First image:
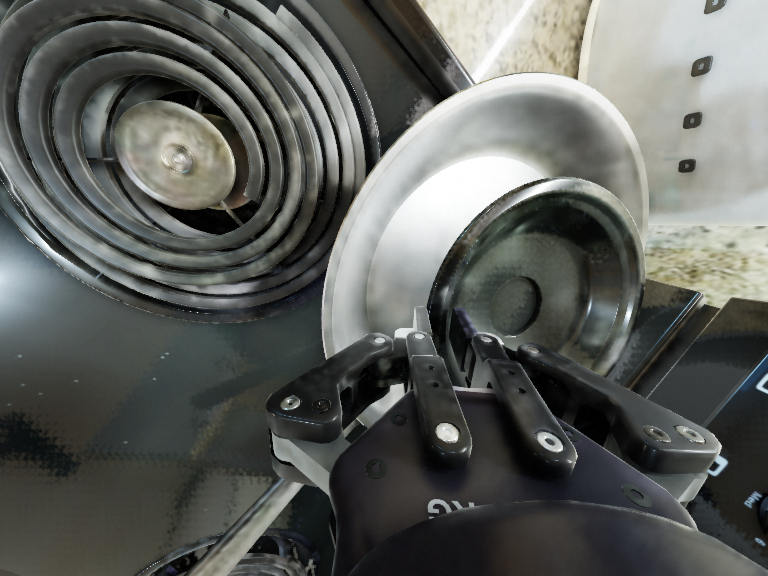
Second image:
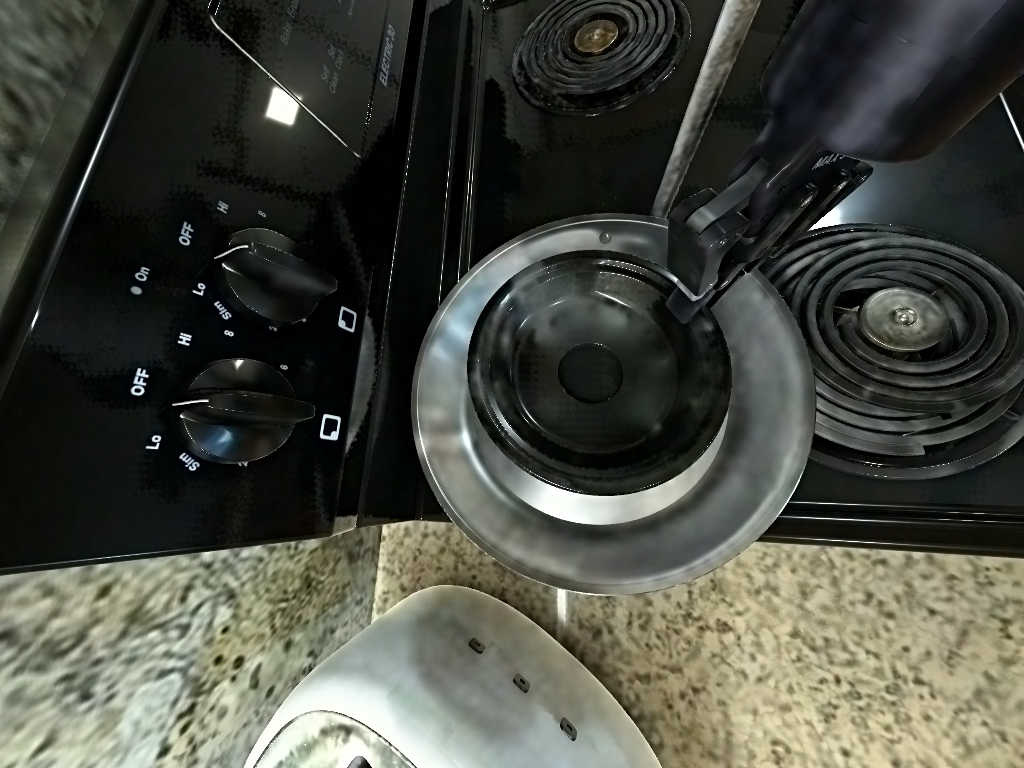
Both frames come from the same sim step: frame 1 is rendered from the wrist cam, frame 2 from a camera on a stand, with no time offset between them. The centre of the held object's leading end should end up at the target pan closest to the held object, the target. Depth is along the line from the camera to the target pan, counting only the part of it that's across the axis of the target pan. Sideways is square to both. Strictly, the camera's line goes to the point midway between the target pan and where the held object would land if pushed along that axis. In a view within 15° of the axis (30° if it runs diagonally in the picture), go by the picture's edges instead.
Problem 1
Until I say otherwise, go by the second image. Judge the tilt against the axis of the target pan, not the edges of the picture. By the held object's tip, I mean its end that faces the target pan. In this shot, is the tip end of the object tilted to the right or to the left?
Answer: It's tilted to the left.
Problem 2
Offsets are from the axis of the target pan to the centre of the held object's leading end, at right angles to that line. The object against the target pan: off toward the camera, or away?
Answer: away
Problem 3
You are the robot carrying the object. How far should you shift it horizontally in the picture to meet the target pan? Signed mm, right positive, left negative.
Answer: -1.9 mm
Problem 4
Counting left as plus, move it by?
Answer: 1.9 mm
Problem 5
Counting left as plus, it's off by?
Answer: -1.9 mm
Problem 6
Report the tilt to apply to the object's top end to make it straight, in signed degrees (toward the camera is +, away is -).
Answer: -2°
